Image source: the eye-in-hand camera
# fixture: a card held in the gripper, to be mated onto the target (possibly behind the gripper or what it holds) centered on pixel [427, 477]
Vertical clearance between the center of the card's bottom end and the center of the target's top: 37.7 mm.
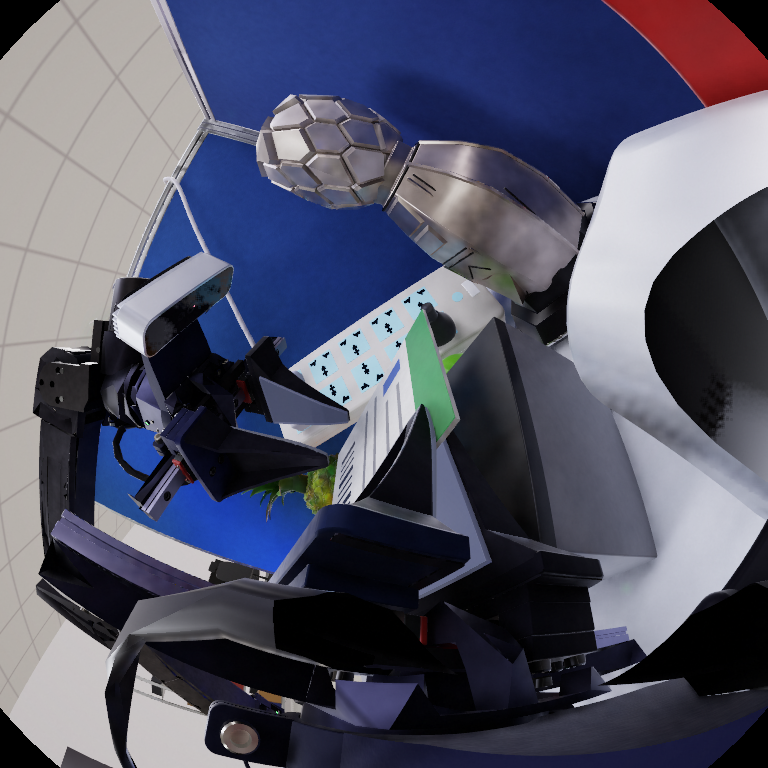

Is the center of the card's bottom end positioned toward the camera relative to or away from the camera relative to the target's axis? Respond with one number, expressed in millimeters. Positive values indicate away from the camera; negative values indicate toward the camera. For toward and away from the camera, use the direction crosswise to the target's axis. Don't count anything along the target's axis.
-11
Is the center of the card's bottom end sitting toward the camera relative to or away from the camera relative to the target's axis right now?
toward
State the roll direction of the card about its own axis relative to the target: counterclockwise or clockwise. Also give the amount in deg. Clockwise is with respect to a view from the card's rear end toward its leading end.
counterclockwise, 14°
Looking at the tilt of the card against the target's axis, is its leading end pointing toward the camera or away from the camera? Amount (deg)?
0°
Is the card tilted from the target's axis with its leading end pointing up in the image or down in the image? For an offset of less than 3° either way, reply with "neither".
neither
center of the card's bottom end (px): [377, 445]
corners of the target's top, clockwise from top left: [493, 314], [542, 548], [365, 605], [382, 447]
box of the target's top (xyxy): [365, 314, 542, 605]
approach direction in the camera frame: [0.90, 0.35, 0.25]
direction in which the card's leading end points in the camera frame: [0.90, 0.37, 0.24]
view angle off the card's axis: 73°
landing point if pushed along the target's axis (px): [440, 465]
